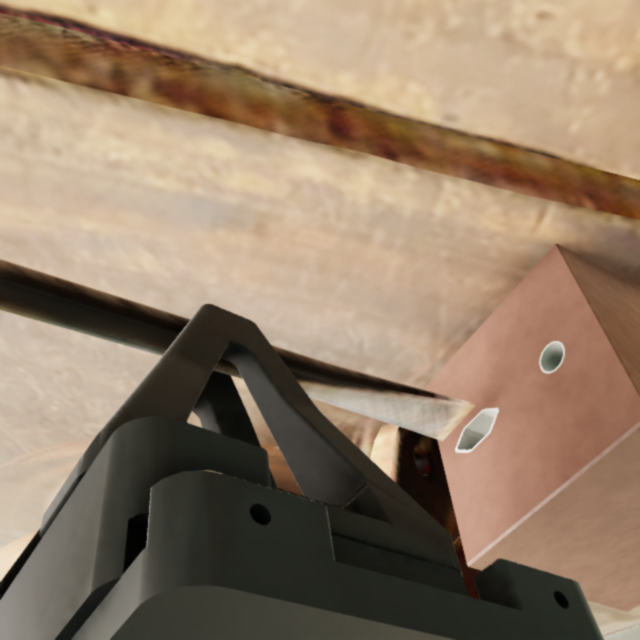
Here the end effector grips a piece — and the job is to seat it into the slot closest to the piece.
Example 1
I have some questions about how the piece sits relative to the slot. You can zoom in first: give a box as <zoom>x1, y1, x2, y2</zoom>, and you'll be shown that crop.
<zoom>300, 280, 540, 520</zoom>
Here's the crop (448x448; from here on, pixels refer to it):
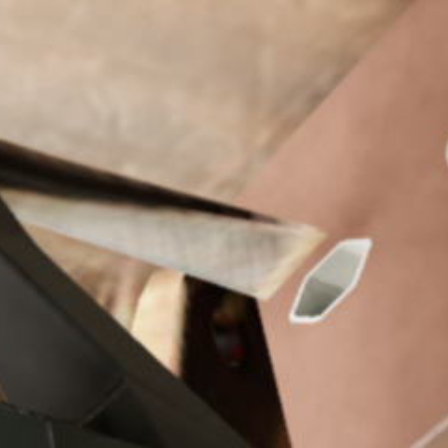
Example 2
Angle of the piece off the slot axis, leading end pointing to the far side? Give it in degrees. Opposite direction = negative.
+7
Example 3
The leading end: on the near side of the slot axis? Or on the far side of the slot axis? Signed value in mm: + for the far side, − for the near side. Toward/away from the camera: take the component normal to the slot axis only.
-0.2
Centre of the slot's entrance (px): (329,281)
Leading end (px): (294,265)
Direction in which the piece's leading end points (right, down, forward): [0.83, 0.29, 0.48]
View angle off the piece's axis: 48°
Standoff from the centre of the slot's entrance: 7.3 mm
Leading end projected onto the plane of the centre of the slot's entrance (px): (330,279)
